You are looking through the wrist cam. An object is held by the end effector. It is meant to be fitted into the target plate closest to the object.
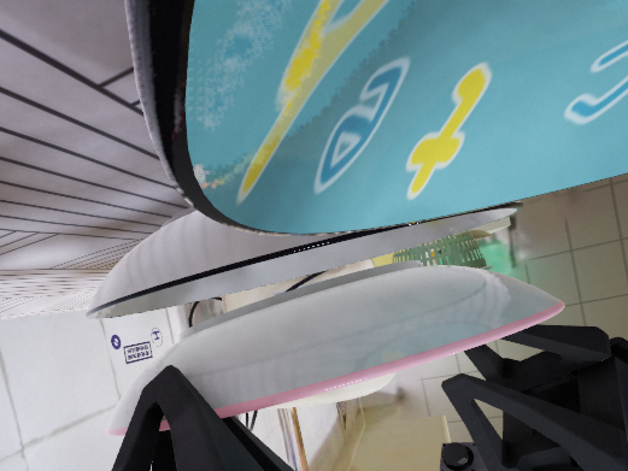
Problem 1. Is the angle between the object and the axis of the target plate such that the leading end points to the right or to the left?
Left
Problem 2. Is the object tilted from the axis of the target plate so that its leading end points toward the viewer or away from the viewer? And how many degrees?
6° away
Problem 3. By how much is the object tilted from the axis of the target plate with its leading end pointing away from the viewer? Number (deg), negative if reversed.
6
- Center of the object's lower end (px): (295, 302)
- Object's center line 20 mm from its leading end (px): (307, 343)
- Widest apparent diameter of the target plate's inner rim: 434 px
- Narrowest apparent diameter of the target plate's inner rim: 25 px
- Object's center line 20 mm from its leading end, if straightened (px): (304, 343)
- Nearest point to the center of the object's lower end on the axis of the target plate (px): (296, 302)
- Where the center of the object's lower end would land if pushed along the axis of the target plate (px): (287, 271)
